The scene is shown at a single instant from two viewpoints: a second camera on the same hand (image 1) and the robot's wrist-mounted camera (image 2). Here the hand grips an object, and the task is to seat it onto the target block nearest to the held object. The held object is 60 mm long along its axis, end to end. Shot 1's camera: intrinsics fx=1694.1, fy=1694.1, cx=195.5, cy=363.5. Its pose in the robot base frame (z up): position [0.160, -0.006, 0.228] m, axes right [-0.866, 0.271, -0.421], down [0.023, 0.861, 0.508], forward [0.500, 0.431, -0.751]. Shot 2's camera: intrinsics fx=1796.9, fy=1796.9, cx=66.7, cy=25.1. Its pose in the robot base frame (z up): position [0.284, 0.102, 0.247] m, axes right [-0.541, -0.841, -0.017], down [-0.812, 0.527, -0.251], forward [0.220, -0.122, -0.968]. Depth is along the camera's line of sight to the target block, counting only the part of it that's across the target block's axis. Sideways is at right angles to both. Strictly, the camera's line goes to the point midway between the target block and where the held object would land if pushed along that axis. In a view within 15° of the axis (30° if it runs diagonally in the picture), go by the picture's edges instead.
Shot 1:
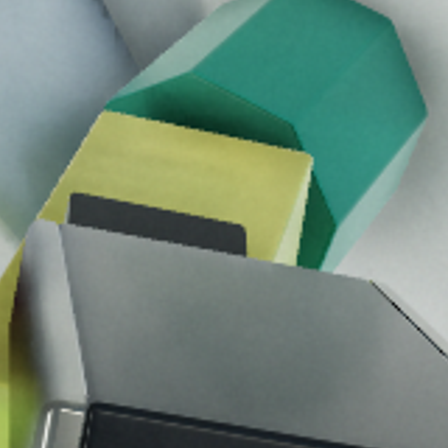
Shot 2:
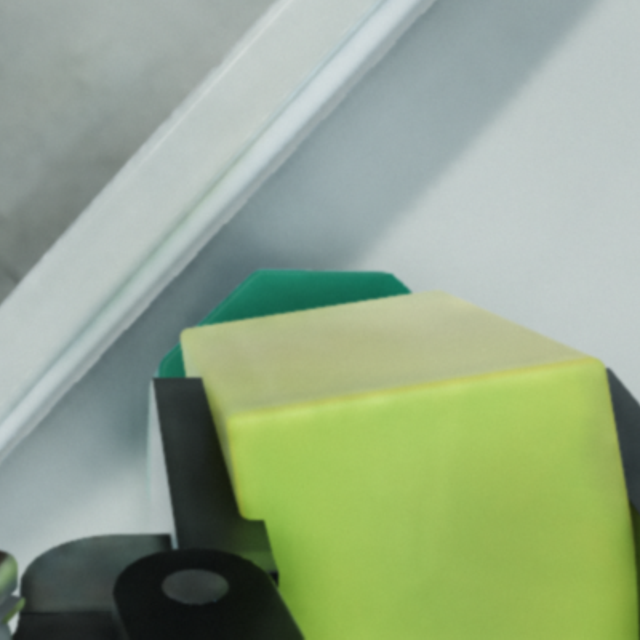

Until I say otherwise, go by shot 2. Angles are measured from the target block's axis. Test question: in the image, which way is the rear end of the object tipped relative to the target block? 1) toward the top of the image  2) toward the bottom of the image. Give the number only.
2

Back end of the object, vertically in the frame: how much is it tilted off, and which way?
11.3°, down

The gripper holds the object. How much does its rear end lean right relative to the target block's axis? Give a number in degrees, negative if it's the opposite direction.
0.9

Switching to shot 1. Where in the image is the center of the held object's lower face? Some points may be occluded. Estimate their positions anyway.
(196, 223)

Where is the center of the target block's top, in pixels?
(207, 209)

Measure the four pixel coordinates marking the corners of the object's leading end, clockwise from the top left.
(102, 106), (315, 151), (284, 333), (88, 289)

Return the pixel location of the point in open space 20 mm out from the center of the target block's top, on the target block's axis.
(143, 276)

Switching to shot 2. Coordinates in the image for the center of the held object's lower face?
(332, 439)

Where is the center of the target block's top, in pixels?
(326, 437)

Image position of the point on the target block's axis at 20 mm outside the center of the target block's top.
(350, 431)

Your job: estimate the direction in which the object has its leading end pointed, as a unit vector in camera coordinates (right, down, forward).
[0.00, 0.06, 1.00]

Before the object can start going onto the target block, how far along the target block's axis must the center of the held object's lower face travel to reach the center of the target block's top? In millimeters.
4.4 mm

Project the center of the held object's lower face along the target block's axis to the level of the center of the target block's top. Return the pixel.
(327, 440)

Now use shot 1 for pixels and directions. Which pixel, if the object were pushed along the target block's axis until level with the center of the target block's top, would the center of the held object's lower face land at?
(209, 209)

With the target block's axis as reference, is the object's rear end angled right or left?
right

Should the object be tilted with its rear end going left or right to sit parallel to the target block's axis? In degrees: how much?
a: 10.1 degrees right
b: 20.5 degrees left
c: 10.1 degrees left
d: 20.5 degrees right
c
